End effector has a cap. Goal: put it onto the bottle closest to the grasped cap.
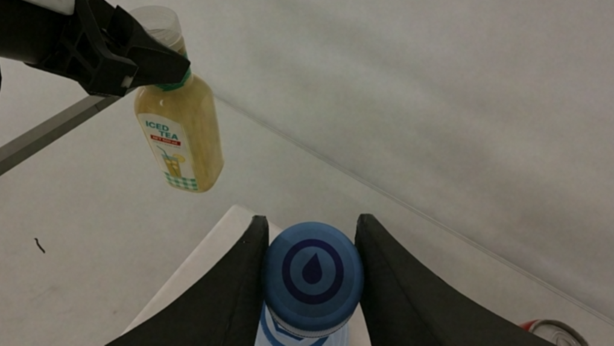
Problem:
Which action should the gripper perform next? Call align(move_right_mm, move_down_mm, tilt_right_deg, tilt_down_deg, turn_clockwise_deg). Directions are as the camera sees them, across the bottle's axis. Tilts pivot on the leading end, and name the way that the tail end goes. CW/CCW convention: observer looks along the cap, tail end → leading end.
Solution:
align(-2.9, -0.1, 2, -1, 0)
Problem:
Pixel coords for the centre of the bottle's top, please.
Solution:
(298, 303)
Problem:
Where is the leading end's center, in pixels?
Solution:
(311, 281)
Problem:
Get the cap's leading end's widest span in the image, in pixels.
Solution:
105 px
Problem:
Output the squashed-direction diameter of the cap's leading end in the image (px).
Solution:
96 px
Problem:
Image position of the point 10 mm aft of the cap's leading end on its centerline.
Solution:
(312, 272)
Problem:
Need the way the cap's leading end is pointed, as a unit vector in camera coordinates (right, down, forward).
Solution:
[-0.02, 0.63, 0.77]
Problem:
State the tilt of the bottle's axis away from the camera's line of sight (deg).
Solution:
11°
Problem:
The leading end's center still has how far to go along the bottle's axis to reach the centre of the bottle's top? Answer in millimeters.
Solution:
Unclear when looking along the axis: probably 25 to 41 mm. A look from the side would help.
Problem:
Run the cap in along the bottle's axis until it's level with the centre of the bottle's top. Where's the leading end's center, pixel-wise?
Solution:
(305, 303)
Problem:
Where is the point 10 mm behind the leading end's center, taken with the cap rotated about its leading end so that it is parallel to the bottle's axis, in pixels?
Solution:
(313, 272)
